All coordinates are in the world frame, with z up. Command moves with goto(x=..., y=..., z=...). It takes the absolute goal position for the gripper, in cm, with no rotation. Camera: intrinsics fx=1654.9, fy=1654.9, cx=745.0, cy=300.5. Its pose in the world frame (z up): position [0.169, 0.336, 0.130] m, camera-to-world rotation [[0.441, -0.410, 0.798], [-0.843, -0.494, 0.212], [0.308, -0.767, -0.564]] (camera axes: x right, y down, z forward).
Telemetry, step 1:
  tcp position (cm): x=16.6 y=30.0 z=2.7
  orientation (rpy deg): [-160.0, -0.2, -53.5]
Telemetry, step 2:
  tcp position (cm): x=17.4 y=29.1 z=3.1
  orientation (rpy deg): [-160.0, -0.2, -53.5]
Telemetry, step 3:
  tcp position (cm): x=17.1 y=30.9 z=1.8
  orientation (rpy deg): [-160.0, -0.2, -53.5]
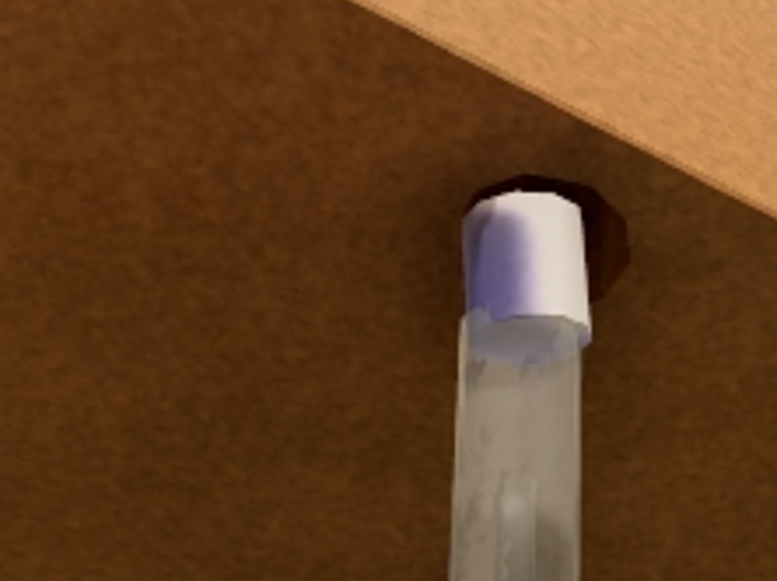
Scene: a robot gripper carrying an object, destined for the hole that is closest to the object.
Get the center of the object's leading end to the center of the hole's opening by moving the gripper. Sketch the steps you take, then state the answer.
Now at x=17.1 y=30.9 z=1.8
Move by x=0.3 y=0.0 z=-0.4
x: 17.1 + 0.3 = 17.4
y: 30.9 + 0.0 = 30.9
z: 1.8 - 0.4 = 1.4
Final answer: goto(x=17.4, y=30.9, z=1.4)
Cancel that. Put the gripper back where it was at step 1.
goto(x=16.6, y=30.0, z=2.7)
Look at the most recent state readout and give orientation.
[-160.0, -0.2, -53.5]
